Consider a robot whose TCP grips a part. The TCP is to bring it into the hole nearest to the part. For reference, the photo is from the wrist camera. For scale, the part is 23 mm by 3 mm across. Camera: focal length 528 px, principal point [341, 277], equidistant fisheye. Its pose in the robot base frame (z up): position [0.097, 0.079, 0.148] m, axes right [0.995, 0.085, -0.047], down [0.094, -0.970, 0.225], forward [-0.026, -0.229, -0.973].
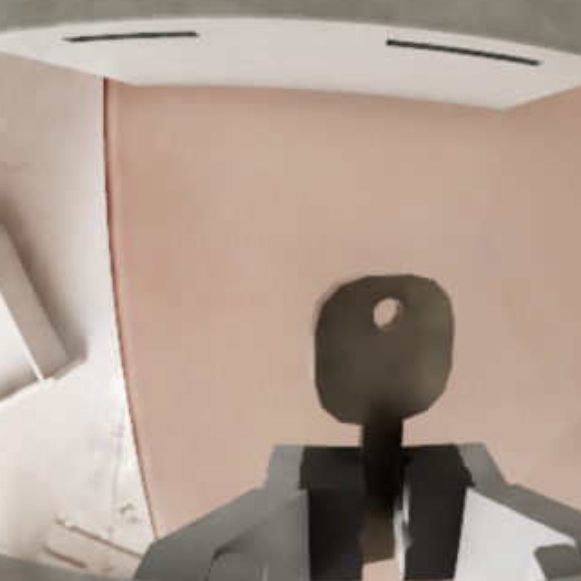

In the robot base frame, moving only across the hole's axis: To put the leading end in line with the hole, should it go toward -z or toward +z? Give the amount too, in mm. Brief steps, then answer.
Move to the right ≈ 8.7 mm, along [0.99, 0.00, 0.11]
Move away from the viewer ≈ 2.7 mm, along [0.11, 0.00, -0.99]
z: 8.7 × 0.11 + 2.7 × -0.99 = -1.7 mm
So: 1.7 mm -z
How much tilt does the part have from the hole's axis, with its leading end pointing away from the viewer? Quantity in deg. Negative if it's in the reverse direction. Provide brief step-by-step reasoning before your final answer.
If it were straight, the part would be seen about 102° from end-on
It's seen about 100° from end-on
Its back end leans 102 - 100 = 2° toward the viewer, so its leading end points away from the viewer
So: +2
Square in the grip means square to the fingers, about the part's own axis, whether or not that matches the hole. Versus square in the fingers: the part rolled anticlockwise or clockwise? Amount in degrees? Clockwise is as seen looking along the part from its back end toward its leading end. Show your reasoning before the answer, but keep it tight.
Across its leading end, its midline runs from [335, 275] to [432, 271]
Square in the fingers, that would run from [333, 273] to [437, 273]
So it's rolled about 17° clockwise
So: 17° clockwise
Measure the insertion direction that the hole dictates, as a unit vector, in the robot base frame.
[0.00, 1.00, 0.00]
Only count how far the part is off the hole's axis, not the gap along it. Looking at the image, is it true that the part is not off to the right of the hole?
Yes
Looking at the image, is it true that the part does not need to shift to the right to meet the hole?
No
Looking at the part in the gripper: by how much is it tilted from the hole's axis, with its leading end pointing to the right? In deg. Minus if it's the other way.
-5
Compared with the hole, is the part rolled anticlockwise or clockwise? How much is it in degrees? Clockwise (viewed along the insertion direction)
20° clockwise
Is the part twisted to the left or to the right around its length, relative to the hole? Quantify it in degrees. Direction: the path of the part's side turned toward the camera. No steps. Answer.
20° right
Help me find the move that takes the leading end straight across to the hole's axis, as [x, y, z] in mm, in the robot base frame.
[9.0, 0.0, -1.7]
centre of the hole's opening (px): [466, 52]
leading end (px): [386, 273]
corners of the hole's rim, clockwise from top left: [386, 39], [546, 62], [537, 66], [385, 45]
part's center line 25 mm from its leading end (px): [381, 424]
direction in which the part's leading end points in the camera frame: [0.01, -0.98, -0.18]
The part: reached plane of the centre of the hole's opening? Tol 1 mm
no
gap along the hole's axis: 34.8 mm
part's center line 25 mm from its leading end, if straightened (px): [369, 420]
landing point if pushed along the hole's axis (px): [407, 42]
